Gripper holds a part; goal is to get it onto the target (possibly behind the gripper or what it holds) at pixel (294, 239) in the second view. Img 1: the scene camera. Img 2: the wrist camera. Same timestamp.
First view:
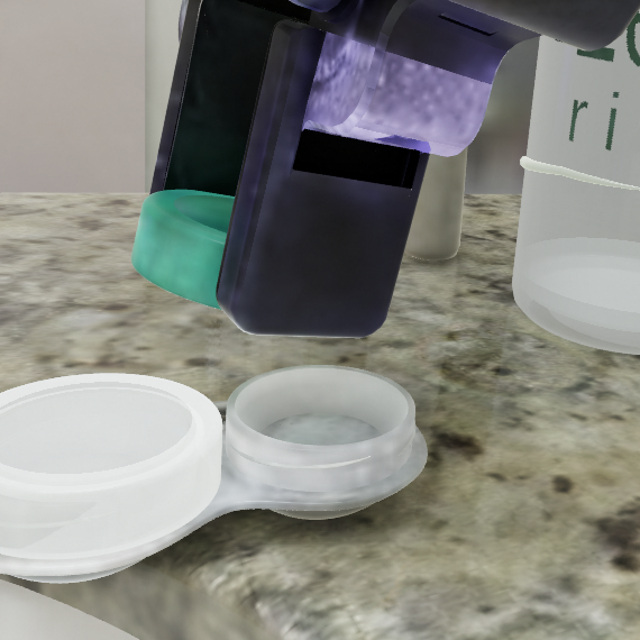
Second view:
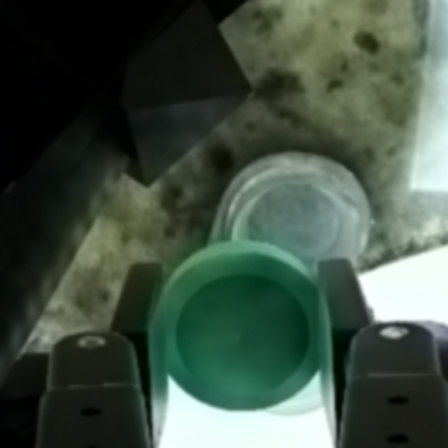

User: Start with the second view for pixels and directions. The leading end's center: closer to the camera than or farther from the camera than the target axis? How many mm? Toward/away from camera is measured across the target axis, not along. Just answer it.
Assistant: Farther, 7.8 mm

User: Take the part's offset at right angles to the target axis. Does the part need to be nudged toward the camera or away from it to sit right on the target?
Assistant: Toward it

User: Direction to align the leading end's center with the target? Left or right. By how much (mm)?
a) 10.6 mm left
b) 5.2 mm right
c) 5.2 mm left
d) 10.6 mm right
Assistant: d

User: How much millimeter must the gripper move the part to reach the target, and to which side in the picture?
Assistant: 10.6 mm to the right

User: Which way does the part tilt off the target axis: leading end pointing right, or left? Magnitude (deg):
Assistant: Left, 1 degree

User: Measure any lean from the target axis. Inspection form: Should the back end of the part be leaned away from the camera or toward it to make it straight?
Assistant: The back end should be leaned 11° away from the camera.
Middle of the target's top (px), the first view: (323, 402)
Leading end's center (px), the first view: (247, 281)
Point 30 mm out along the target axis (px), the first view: (337, 205)
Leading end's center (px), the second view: (242, 318)
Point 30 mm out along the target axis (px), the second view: (302, 319)
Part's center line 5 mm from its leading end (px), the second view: (242, 328)
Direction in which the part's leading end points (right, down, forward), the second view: [0.01, -0.02, 1.00]
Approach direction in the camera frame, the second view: [0.02, -0.21, 0.98]
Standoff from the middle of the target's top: 16.0 mm
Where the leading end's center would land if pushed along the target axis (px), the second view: (242, 276)
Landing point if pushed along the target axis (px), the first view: (243, 381)

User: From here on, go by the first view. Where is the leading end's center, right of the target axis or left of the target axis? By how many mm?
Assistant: Left, 11.5 mm

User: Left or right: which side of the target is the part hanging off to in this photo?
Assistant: left
